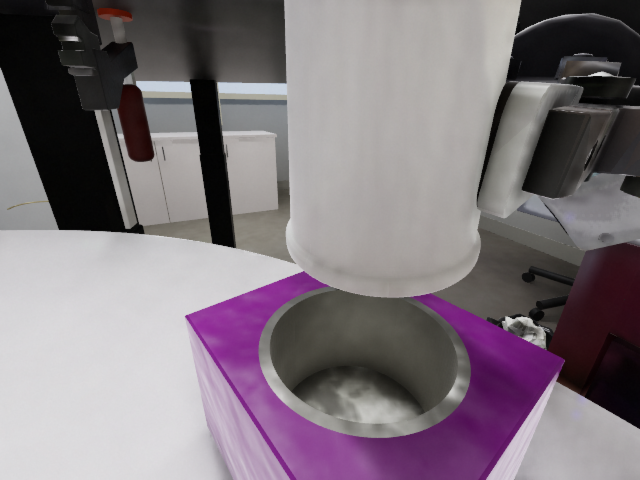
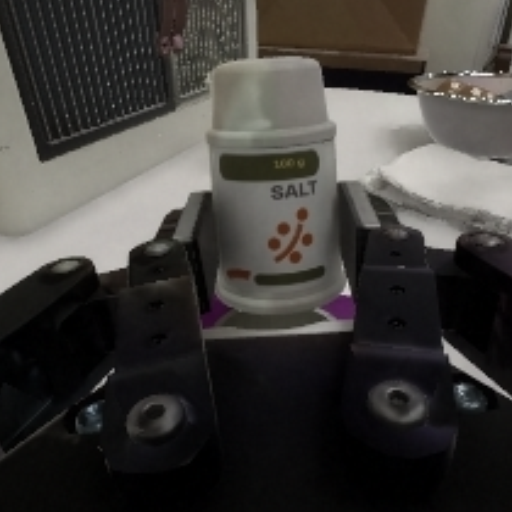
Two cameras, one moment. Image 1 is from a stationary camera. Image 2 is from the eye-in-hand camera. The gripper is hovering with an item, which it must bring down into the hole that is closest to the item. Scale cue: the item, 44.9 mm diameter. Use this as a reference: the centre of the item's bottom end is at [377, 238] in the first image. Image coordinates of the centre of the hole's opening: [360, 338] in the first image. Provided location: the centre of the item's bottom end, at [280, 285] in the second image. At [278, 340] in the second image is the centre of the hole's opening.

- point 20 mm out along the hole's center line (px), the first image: [365, 275]
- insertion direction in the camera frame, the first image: [-0.01, 0.92, 0.40]
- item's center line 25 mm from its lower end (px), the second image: [276, 214]
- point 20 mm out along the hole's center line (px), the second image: [279, 298]
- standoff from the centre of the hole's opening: 28.6 mm
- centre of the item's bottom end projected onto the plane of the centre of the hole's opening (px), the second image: [279, 347]
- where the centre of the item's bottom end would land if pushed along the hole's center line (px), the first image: [369, 330]
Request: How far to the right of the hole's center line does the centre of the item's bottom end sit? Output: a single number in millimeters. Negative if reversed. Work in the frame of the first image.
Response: 2.3
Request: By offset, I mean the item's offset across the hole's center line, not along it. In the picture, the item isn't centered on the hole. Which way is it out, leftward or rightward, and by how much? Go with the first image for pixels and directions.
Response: Rightward, 2.3 mm
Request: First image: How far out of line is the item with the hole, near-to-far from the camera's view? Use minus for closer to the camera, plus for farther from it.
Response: +3.6 mm
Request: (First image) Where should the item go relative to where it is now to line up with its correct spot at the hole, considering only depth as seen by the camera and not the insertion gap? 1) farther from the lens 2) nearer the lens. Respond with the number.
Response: 2
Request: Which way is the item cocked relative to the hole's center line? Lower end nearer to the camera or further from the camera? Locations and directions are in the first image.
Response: further
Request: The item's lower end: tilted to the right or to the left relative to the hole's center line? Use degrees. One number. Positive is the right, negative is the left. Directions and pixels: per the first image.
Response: 2
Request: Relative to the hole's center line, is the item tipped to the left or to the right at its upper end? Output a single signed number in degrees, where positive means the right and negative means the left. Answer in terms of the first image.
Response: -2
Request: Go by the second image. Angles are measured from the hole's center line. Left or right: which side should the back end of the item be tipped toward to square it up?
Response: Right
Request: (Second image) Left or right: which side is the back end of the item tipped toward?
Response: Left
